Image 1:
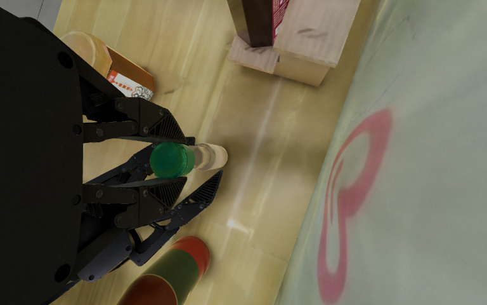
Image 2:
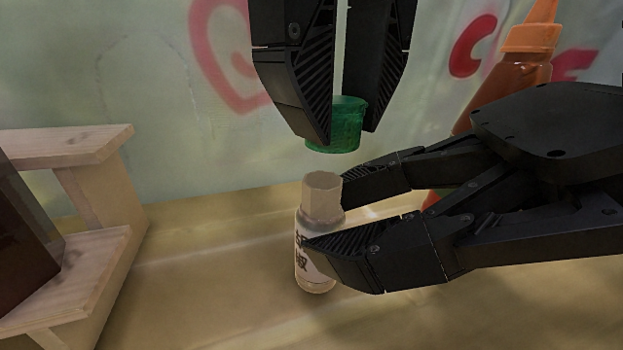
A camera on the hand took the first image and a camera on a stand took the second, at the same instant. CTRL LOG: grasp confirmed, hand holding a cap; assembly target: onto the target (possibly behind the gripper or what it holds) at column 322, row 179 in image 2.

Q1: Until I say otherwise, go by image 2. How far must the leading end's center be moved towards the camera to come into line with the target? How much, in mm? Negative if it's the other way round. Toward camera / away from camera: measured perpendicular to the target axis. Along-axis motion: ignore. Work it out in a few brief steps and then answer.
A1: Image 2: leading end at (331, 143), target at (322, 179)
Image 1: leading end at (180, 160), target at (192, 156)
Let g be the gap along the axis, d the offset away from image 2's camera, and s the offset to the right in image 2
s ≈ 3.9 mm
In image 2 it looks 22.2 mm out along the axis: 0.86 g + 0.5 d - 0.01 s = 22.2
In image 1 it looks 12.3 mm out along the axis: 0.4 g - 0.67 d + 0.63 s = 12.3
Solving: g = 25.5 mm, d = 0.6 mm
Final answer: +0.6
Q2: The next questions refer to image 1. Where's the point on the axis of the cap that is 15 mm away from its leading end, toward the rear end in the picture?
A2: (172, 160)
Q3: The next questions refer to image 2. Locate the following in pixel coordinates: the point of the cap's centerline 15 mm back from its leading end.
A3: (333, 119)
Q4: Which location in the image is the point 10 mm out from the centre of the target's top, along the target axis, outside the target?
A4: (323, 166)
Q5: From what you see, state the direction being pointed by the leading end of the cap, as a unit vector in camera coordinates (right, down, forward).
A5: [-0.02, 0.88, 0.47]
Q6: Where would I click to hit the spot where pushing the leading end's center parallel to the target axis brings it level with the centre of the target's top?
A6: (328, 179)
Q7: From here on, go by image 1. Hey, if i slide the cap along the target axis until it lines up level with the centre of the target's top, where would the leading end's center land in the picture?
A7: (190, 159)
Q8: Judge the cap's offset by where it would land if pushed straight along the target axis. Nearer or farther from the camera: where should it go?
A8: nearer
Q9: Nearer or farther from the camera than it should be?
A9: farther
